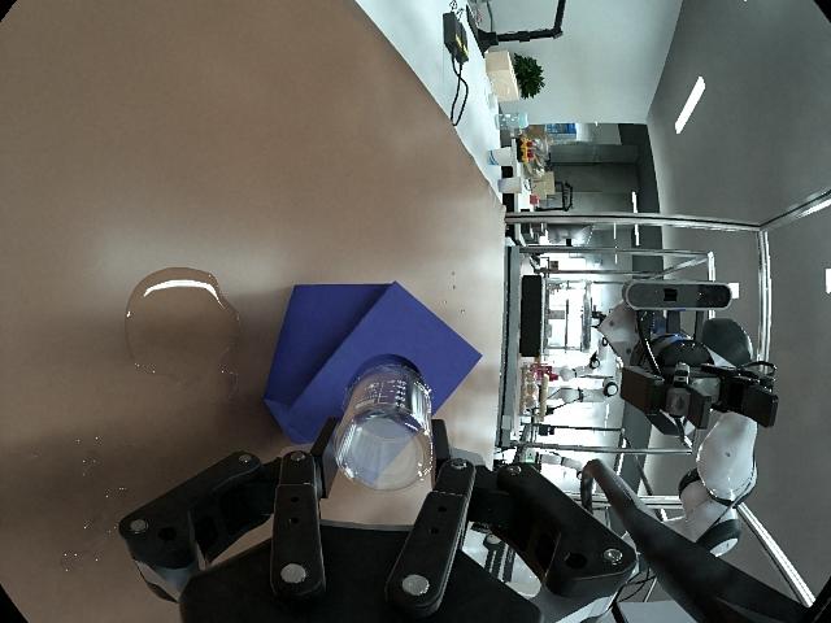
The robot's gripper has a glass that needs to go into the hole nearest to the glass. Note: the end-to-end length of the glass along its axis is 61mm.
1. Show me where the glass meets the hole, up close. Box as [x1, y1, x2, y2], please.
[300, 310, 490, 500]
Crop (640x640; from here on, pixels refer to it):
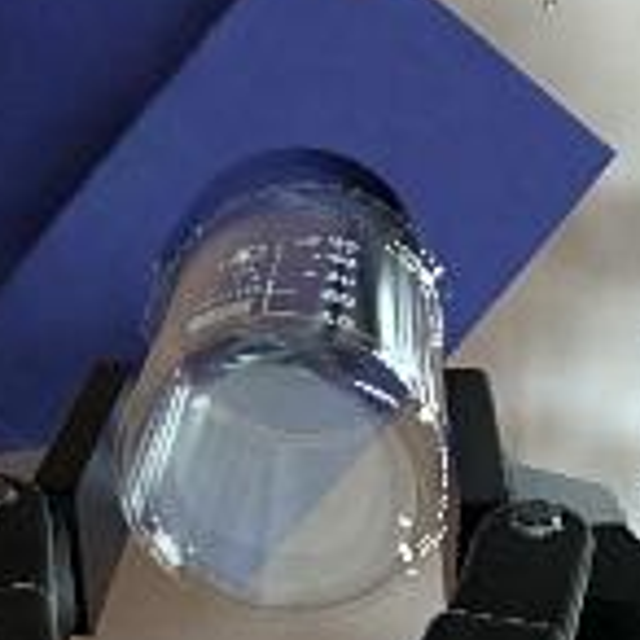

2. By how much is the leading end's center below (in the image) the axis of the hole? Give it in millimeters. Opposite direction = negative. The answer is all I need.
0.1

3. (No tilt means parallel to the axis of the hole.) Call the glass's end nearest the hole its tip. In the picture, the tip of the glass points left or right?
right

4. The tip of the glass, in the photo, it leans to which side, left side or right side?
right

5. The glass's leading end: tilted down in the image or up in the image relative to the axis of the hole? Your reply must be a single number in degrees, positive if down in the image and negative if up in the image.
-6

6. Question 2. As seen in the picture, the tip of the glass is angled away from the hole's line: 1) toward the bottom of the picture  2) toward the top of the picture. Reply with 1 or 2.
2

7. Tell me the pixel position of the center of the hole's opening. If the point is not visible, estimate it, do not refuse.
(286, 269)

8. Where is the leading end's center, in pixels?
(296, 315)

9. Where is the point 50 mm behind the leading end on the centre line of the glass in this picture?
(271, 455)

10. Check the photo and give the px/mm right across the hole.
5.1

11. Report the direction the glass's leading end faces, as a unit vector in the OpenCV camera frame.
[-0.01, -0.12, 0.99]

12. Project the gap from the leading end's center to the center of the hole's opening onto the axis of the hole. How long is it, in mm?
Can't tell exactly when looking along the axis: probably 14 to 39 mm. A side view would help.

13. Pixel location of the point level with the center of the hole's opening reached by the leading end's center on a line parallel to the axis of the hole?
(287, 269)
